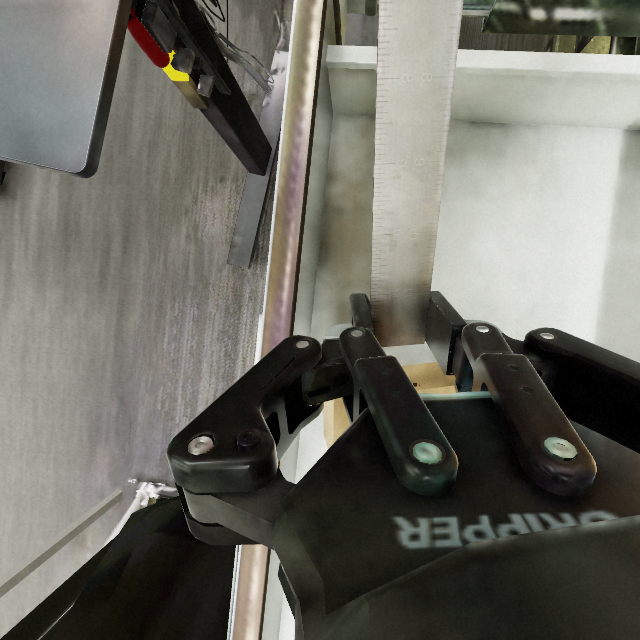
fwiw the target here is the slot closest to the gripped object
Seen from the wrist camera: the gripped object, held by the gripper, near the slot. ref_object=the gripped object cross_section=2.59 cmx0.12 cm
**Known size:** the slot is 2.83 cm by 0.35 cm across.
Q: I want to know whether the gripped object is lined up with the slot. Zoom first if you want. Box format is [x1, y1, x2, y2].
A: [230, 120, 610, 500]
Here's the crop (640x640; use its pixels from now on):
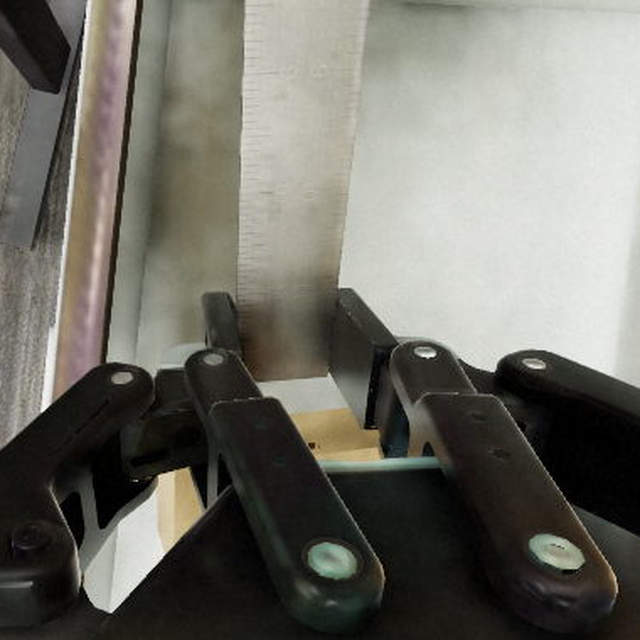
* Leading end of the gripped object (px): x=280, y=379
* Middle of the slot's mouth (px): x=275, y=450
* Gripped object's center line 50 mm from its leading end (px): x=293, y=197
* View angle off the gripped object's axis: 59°
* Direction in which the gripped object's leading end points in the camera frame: [0.04, 0.89, 0.46]
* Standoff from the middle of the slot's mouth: 30 mm
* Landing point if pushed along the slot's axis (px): x=273, y=470
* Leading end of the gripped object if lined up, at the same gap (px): x=282, y=363
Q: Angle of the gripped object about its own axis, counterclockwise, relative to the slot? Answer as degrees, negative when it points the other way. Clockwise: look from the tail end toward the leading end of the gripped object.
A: -6
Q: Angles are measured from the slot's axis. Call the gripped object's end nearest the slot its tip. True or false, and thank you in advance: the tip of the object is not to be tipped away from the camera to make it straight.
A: True
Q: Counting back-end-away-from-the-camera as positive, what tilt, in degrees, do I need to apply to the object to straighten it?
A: 5 degrees
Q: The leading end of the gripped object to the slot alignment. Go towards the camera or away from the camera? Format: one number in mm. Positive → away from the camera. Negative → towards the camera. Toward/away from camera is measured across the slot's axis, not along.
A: 11
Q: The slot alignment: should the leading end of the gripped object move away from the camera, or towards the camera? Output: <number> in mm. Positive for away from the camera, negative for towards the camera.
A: 11
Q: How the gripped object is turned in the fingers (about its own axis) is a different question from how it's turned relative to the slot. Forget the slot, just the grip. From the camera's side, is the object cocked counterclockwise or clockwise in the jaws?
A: counterclockwise
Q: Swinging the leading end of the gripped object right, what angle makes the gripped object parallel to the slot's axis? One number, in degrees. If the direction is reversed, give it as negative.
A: -1
